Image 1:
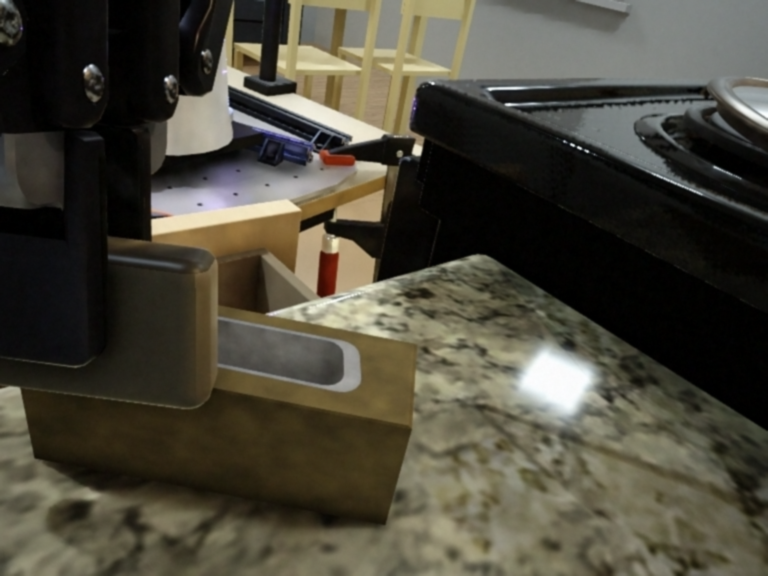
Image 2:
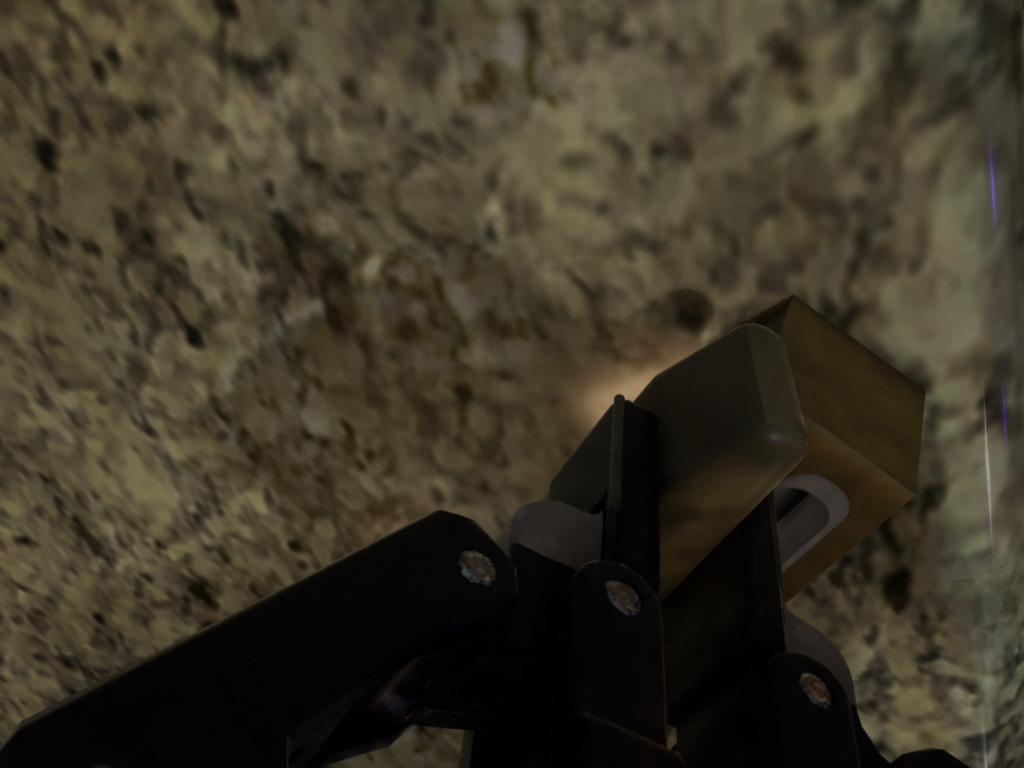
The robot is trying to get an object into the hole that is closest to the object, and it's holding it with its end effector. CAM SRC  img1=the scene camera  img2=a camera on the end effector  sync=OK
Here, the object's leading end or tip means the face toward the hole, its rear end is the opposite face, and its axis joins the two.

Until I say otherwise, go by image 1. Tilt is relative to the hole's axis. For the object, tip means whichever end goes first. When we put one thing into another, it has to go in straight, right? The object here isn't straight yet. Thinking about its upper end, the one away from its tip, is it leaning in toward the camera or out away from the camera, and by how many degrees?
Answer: Out away from the camera, 15 degrees.
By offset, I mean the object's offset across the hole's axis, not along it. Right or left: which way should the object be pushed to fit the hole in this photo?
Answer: It should be pushed to the right.
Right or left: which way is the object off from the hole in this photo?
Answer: It's off to the left.
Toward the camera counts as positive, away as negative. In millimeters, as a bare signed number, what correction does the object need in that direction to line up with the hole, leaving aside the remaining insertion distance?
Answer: -13.0
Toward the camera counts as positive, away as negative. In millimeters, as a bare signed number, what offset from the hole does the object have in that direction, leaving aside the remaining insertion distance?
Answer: 13.0
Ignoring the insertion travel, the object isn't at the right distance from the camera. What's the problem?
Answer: It's too close to the camera.
